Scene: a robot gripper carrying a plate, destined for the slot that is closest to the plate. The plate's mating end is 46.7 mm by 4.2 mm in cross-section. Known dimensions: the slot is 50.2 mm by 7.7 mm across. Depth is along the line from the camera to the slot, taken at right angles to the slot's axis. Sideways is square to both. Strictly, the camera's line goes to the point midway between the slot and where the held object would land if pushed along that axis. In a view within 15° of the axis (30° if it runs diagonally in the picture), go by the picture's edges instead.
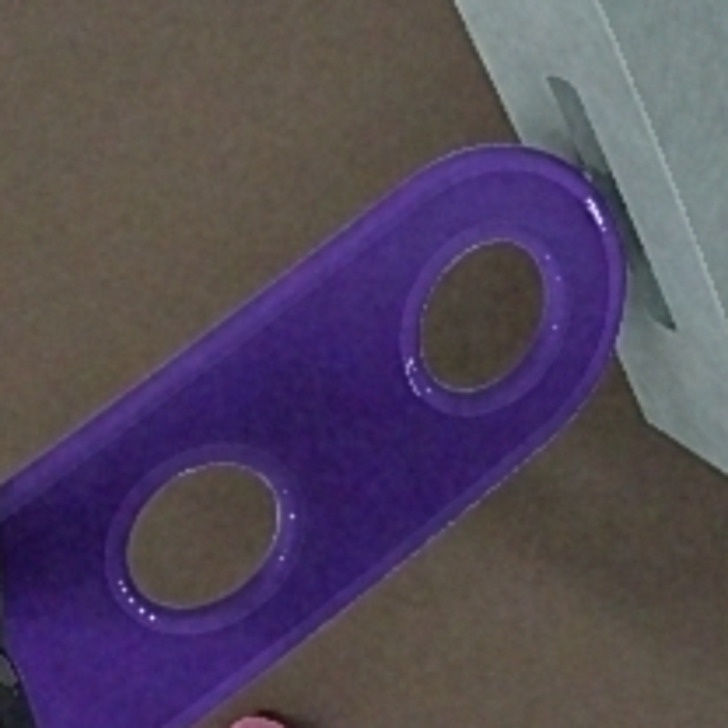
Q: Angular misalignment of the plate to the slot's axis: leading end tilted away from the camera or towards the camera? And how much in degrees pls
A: away, 2°
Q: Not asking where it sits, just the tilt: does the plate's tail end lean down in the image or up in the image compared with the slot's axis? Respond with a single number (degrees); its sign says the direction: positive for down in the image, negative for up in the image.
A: 1
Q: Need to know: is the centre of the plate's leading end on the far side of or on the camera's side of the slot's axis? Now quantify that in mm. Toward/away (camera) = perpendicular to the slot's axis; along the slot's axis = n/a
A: far side, 0.4 mm
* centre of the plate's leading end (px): [609, 213]
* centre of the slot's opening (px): [615, 209]
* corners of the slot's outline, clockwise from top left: [543, 71], [573, 82], [679, 335], [650, 319]
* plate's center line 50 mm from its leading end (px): [359, 417]
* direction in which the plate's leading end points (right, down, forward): [0.79, -0.57, 0.22]
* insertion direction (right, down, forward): [0.81, -0.56, 0.17]
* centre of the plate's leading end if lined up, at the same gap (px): [611, 213]
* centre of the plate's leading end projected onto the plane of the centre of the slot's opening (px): [614, 209]
